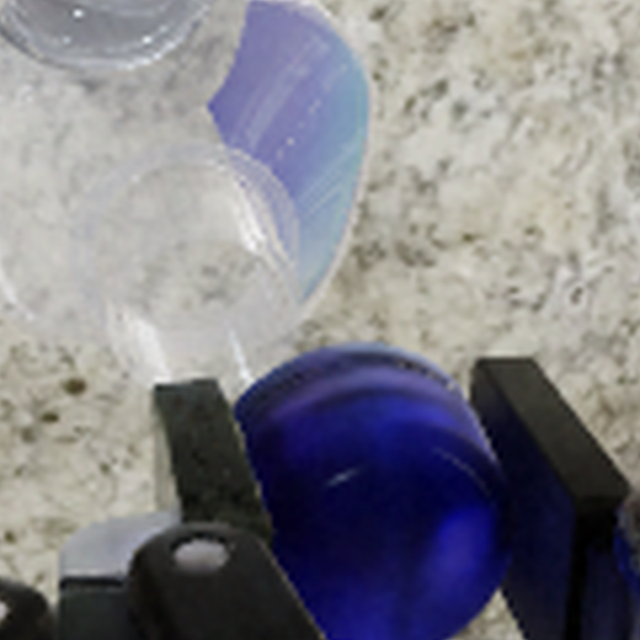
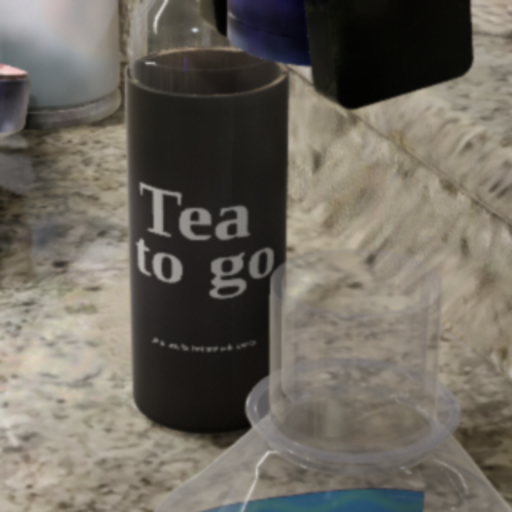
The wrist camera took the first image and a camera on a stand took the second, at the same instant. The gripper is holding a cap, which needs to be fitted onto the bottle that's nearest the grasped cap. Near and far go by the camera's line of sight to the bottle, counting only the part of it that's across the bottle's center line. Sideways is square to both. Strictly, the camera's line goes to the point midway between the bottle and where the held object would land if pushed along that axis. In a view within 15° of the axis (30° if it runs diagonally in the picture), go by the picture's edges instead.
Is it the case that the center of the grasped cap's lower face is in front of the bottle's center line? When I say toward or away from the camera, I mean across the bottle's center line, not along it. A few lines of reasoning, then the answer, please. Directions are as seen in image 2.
Image 2: leading end at (333, 35), bottle at (356, 282)
Image 1: leading end at (344, 463), bottle at (205, 317)
Let g be the gap along the axis, d the offset away from image 2's camera, and s the offset to the right in image 2
s ≈ -4.4 mm
In image 2 it looks 35.3 mm out along the axis: 0.91 g + 0.41 d = 35.3
In image 1 it looks 10.1 mm across the axis (right is positive): 0.71 d - 0.71 s = 10.1
Solving: g = 34.4 mm, d = 9.8 mm
Final answer: no
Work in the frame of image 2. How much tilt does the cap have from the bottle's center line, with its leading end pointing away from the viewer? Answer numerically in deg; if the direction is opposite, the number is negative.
1
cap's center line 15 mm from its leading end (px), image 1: (374, 541)
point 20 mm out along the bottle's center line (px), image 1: (229, 396)
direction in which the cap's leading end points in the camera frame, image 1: [-0.05, -0.46, 0.89]
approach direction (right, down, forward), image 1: [-0.05, -0.46, 0.89]
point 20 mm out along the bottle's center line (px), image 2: (361, 153)
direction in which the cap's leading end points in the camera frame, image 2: [0.01, 0.89, 0.45]
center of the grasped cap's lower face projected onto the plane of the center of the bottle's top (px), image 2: (327, 254)
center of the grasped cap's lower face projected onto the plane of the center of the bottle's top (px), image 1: (288, 319)
